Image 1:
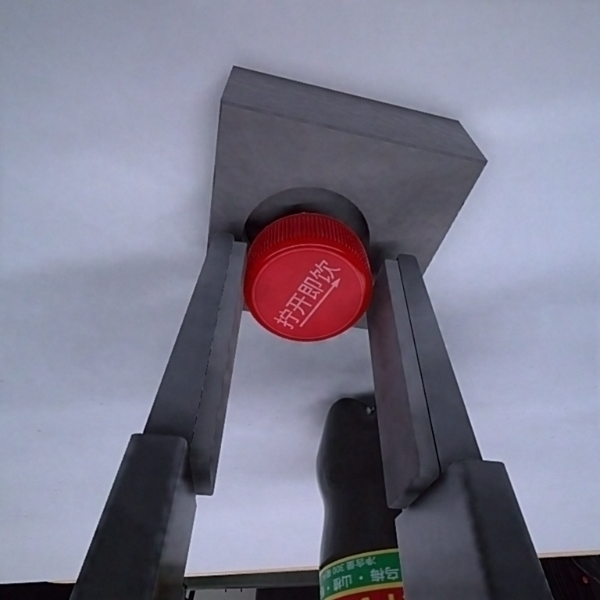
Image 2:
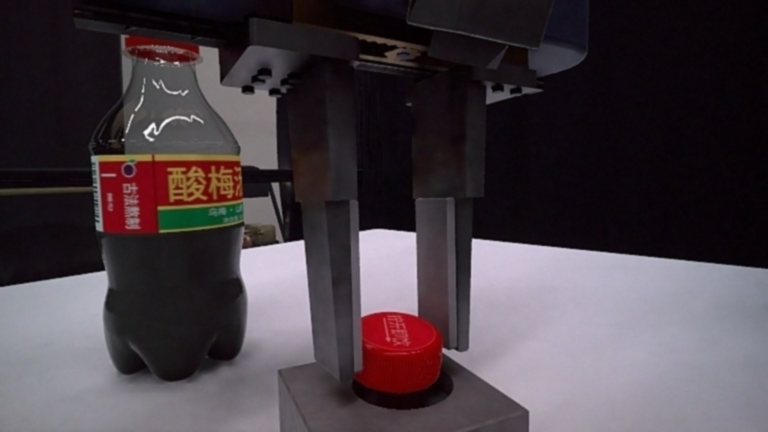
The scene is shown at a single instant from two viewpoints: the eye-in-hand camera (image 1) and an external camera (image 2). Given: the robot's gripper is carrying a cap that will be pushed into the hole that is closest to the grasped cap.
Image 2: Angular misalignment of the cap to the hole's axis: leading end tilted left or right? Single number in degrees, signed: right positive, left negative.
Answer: -5

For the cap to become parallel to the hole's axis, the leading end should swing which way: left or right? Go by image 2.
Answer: Right

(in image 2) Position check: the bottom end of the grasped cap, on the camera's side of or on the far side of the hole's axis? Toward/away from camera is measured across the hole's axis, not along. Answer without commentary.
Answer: Far side

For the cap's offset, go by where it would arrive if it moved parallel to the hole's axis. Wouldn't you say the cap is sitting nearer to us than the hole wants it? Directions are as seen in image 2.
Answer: No

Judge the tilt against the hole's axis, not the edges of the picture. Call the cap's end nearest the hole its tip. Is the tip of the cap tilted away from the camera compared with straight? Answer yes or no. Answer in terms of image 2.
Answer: yes

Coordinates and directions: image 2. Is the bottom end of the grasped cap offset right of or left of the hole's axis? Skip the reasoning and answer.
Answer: Left
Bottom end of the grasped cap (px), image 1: [306, 267]
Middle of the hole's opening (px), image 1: [305, 244]
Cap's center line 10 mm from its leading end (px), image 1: [307, 290]
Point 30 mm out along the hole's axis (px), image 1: [308, 335]
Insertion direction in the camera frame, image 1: [-0.01, -0.69, 0.72]
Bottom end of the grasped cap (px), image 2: [393, 365]
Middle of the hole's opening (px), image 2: [402, 382]
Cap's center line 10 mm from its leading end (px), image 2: [395, 337]
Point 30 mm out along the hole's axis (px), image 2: [401, 288]
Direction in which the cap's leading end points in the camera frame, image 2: [-0.07, 0.97, 0.22]
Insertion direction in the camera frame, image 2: [0.02, 0.99, 0.10]
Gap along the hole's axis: 3.9 mm
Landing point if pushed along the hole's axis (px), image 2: [393, 377]
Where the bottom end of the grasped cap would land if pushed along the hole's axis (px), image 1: [306, 258]
